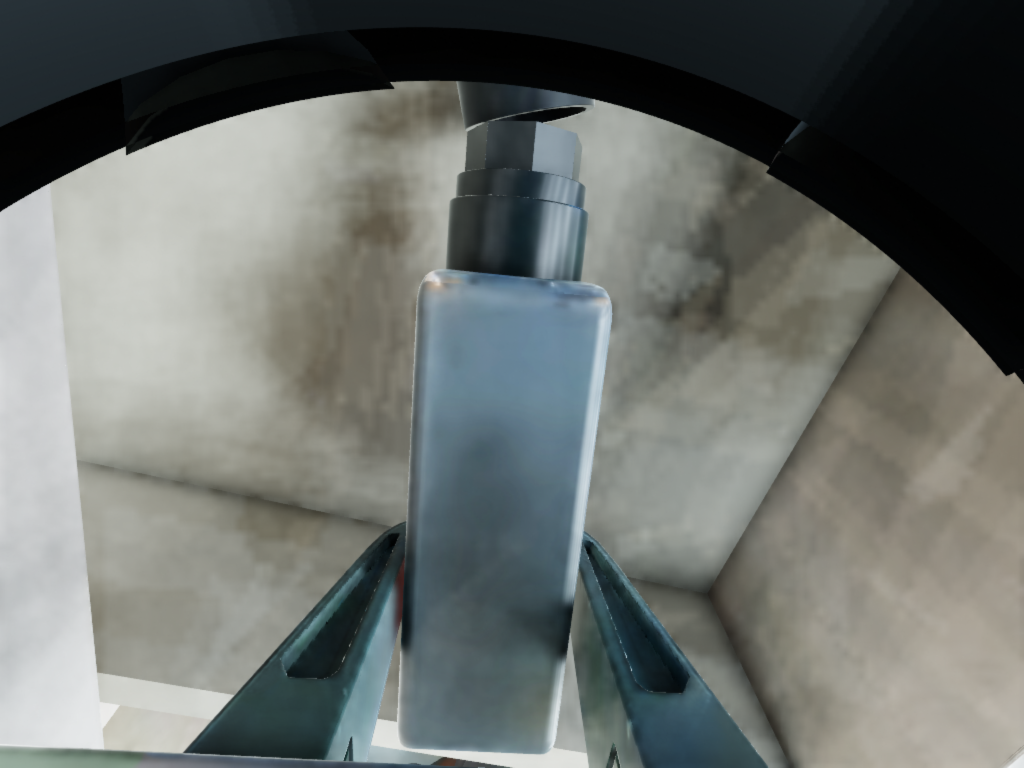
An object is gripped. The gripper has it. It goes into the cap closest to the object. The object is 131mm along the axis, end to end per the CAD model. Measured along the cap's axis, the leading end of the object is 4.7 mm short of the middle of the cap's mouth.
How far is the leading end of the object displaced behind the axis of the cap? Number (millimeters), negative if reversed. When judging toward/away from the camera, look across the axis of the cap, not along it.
-11
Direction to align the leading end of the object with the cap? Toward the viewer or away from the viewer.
away
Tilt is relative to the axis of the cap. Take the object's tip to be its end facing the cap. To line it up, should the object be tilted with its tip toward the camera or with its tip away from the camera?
Tilt it 11.7° with its tip toward the camera.
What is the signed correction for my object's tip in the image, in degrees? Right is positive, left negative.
-13.4°
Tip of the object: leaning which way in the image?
Right
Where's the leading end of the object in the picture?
[525, 139]
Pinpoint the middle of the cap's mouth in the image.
[529, 119]
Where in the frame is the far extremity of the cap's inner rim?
[529, 125]
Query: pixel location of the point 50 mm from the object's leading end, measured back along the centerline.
[505, 366]
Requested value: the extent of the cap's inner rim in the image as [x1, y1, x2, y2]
[474, 106, 586, 131]
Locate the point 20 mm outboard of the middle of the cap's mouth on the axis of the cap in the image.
[540, 210]
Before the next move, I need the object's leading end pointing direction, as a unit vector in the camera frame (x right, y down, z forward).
[0.09, -0.97, -0.22]
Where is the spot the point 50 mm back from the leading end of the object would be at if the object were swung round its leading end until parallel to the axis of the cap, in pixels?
[553, 355]
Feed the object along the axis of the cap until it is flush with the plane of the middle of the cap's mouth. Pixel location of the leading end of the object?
[522, 115]
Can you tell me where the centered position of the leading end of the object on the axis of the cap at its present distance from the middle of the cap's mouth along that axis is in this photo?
[532, 141]
